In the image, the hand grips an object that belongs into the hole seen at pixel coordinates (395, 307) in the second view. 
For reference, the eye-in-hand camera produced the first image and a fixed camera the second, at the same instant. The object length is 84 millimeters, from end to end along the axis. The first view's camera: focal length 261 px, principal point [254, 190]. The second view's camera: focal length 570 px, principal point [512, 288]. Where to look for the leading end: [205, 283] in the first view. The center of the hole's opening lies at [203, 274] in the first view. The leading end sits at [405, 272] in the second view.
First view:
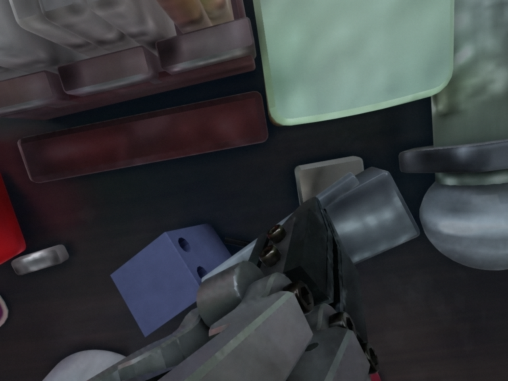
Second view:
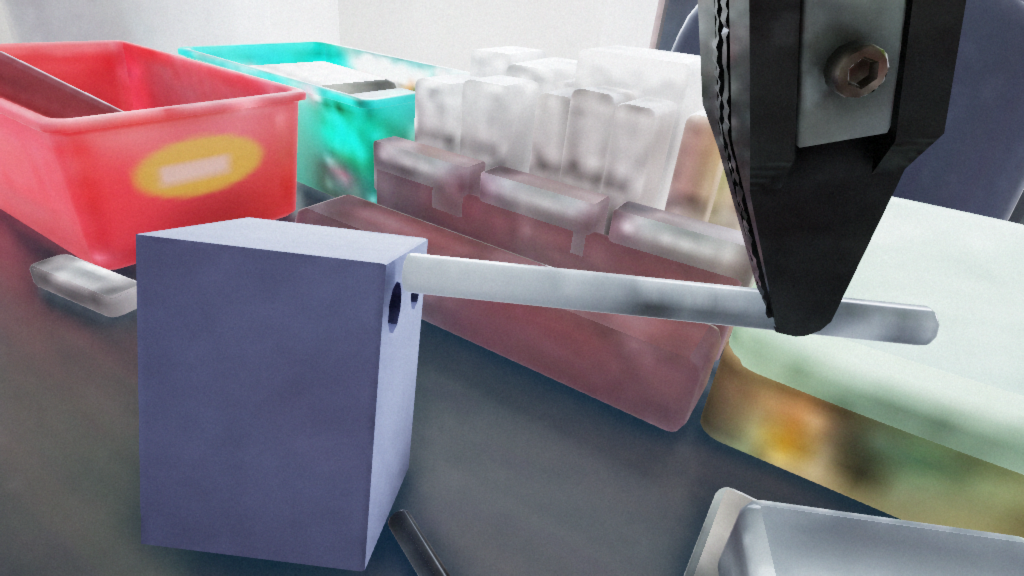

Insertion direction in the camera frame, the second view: [-0.99, -0.12, 0.01]
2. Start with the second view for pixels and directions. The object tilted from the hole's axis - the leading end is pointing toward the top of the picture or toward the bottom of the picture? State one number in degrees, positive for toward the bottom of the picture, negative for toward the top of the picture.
0.9
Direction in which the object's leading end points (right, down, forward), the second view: [-0.99, -0.10, 0.02]
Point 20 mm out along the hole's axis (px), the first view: [233, 252]
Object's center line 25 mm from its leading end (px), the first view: [245, 255]
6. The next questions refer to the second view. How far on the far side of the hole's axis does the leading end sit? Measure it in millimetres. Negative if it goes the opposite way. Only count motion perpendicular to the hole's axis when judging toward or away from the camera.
-6.1
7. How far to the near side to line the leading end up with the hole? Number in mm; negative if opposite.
-6.1
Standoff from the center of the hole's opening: 2.3 mm
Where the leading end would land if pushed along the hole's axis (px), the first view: [201, 286]
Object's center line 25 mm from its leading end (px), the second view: [558, 288]
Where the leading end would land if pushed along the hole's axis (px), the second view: [391, 270]
